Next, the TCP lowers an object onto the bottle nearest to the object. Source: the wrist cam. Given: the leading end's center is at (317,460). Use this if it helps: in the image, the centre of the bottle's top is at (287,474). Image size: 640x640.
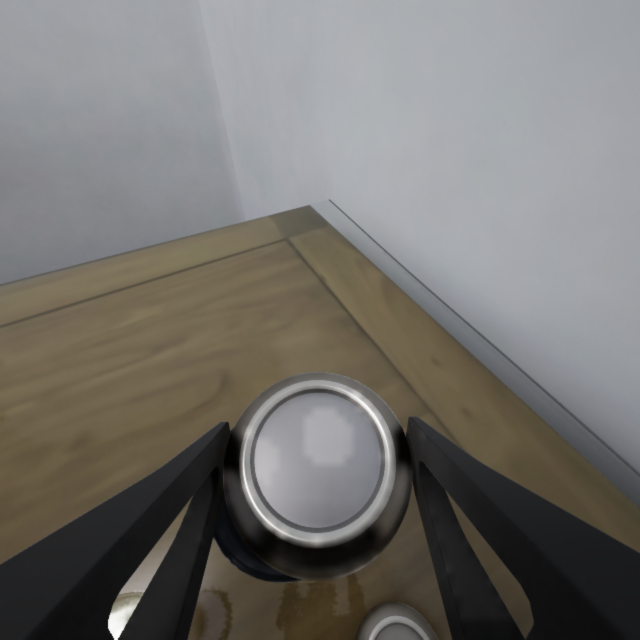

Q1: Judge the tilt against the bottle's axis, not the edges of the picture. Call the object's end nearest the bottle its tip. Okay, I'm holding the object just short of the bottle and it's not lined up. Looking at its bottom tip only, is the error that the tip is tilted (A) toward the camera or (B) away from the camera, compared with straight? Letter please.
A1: B
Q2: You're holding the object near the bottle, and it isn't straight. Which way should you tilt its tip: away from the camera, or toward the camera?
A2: toward
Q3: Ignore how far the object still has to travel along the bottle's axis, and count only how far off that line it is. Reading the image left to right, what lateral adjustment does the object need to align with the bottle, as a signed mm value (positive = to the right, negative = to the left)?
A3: -11.4 mm
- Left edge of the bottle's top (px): (203,495)
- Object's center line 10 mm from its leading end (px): (317,452)
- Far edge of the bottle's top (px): (277,400)
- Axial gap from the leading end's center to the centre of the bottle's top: 7.0 mm
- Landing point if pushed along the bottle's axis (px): (318,466)
